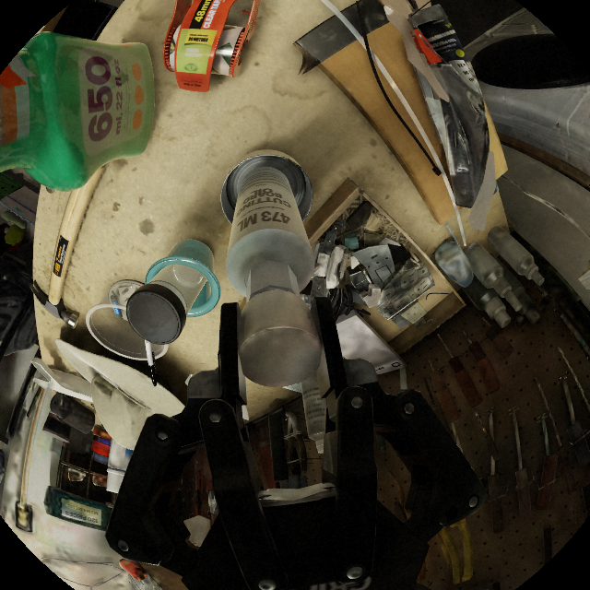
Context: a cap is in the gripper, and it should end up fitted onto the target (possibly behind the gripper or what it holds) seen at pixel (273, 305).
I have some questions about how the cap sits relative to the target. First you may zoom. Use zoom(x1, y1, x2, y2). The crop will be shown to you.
zoom(190, 260, 340, 410)
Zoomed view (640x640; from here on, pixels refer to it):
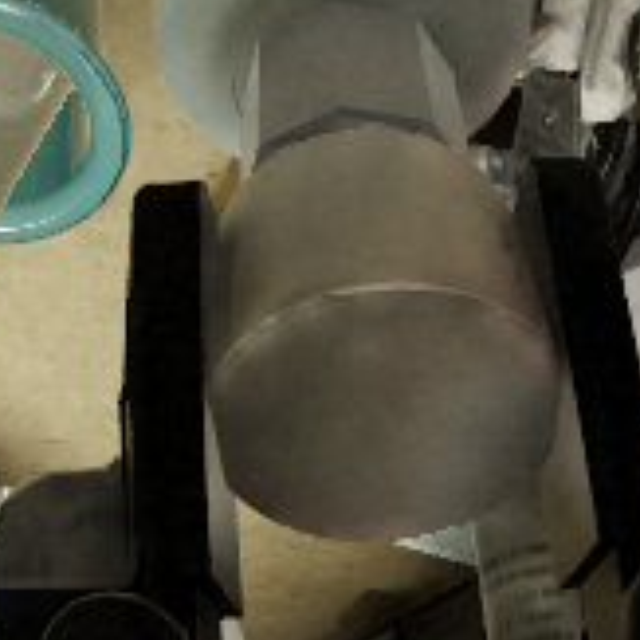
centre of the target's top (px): (356, 195)
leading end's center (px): (365, 260)
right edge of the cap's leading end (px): (515, 244)
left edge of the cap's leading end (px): (213, 274)
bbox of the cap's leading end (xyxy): [213, 127, 515, 372]
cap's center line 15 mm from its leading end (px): (376, 354)
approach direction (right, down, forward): [-0.12, -0.68, 0.72]
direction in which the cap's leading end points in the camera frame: [-0.13, -0.51, 0.85]
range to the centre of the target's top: 12.3 cm
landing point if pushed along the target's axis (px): (358, 185)
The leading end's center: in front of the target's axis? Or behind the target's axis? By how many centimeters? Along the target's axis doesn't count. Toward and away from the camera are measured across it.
0.16 cm in front
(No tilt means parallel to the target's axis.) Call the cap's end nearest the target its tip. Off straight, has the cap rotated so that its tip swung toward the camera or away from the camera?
Away from the camera
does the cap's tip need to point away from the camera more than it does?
no
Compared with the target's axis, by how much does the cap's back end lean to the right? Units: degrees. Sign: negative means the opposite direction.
+1
